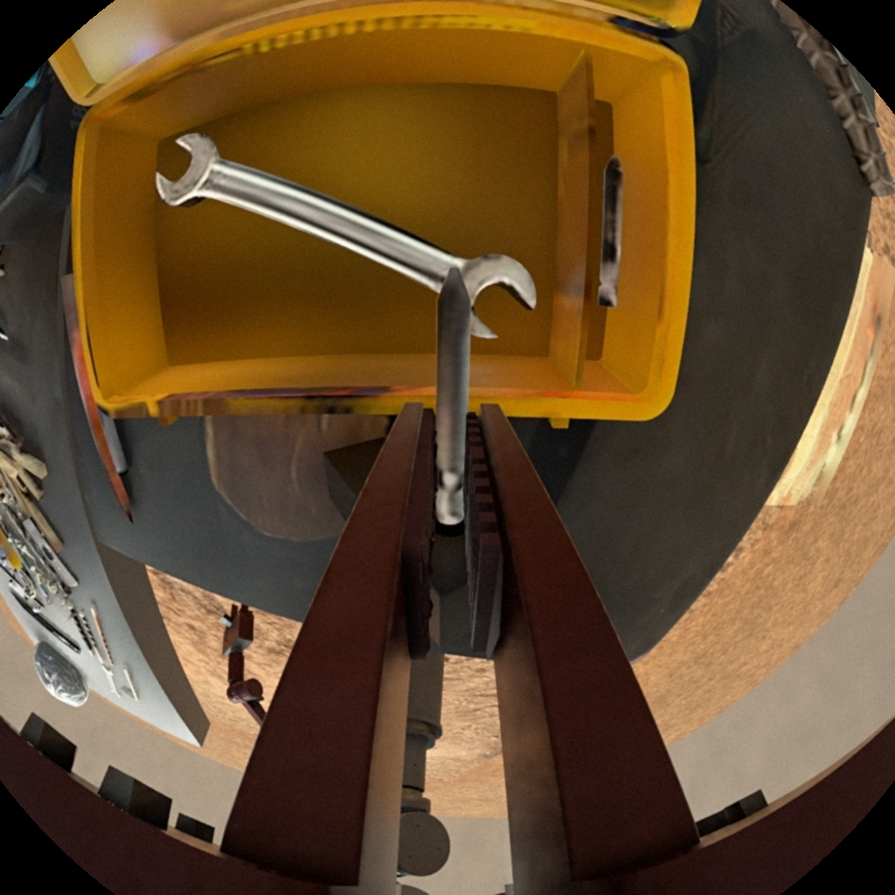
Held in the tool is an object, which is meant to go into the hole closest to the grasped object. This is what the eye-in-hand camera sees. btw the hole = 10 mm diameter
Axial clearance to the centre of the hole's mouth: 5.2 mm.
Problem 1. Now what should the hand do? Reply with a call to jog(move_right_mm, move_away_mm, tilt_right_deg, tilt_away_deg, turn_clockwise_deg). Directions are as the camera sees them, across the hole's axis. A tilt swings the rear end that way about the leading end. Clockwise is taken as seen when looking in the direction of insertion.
jog(0.0, 4.2, 0, 0, 0)

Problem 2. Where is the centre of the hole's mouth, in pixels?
(449,523)

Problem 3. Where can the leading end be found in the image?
(449,517)

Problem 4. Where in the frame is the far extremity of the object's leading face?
(450,509)

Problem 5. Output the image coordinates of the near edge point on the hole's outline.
(449,537)

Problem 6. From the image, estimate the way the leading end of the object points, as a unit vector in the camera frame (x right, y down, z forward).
[-0.01, 0.90, 0.43]

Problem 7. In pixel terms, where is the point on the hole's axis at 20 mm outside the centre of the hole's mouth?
(450,450)

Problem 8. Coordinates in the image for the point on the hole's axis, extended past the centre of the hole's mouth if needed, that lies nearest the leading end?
(450,506)

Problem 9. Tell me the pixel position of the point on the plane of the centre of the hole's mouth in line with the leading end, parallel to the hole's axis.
(449,534)

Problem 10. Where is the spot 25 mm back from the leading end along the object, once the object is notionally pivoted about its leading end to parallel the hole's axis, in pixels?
(451,413)
